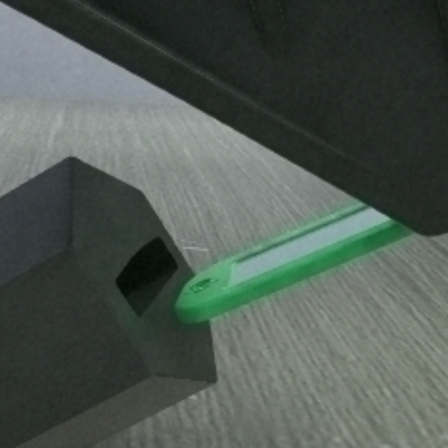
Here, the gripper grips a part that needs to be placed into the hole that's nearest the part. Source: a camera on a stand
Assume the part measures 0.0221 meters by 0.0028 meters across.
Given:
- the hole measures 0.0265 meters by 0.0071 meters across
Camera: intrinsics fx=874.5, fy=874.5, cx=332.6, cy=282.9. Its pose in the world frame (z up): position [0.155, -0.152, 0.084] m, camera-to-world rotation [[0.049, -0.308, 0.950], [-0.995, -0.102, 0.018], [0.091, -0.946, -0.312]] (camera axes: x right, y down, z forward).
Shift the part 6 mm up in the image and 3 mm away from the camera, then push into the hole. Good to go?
Not yet. Tilt the part's back end 5° up in the image and 5° towards the camera, pivoting on its leading end. Then make that move, and slide it straight in.
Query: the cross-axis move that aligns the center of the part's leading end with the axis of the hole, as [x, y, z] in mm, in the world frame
[4.1, 3.4, 4.8]
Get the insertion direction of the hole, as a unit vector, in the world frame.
[0.00, 0.82, -0.57]
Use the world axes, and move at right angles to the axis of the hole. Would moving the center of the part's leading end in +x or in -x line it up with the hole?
+x
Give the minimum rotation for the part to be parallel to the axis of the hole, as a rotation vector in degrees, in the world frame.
[-6, -2, -3]
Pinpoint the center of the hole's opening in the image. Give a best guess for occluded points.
(148, 271)
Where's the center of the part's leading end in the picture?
(180, 302)
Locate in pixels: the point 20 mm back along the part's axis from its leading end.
(300, 252)
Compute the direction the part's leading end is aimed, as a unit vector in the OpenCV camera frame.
[-0.92, 0.38, 0.10]
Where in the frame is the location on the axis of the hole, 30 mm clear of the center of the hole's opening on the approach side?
(314, 180)
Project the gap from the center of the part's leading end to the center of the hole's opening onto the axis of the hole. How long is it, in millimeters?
3 mm
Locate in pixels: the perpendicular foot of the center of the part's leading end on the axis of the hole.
(166, 262)
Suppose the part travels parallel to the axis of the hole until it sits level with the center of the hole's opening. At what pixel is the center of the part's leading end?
(163, 311)
